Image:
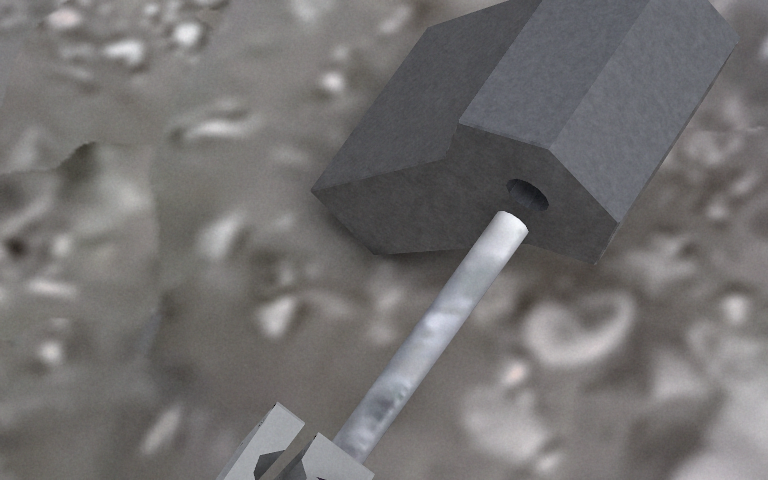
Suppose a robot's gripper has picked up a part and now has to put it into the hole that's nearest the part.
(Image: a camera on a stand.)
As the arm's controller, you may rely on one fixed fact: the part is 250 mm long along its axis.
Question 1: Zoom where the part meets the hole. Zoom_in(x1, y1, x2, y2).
zoom_in(420, 130, 590, 300)
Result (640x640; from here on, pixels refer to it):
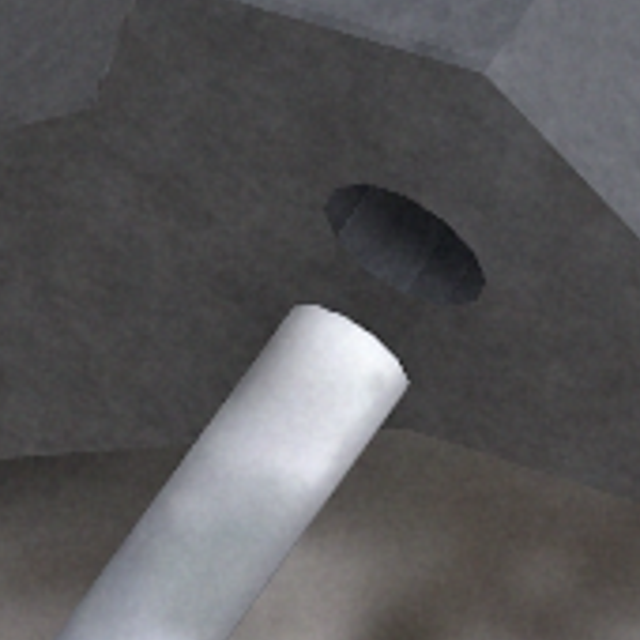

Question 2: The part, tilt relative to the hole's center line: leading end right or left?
Right

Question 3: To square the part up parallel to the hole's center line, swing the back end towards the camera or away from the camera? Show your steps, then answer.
Leading end at (349, 349)
20 mm back along its center line: (160, 608)
If it were straight, that would be at (177, 605)
The difference has a component of 13.9 px away from the camera
At about 7.03 px/mm, that's 13.9 / 7.03 = 2.0 mm
Its back end leans asin(2.0 / 20) = 6° that way, so its leading end points towards the camera
So: Towards

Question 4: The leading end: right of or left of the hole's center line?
Right

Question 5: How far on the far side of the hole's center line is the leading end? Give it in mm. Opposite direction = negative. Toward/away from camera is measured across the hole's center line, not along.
-1.6

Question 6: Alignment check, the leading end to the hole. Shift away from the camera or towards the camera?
Away

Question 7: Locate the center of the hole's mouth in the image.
(404, 245)

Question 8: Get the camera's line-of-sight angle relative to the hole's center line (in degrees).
63°

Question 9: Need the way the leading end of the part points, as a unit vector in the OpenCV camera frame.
[0.57, -0.76, 0.31]

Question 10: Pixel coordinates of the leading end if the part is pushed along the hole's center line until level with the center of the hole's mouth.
(421, 242)
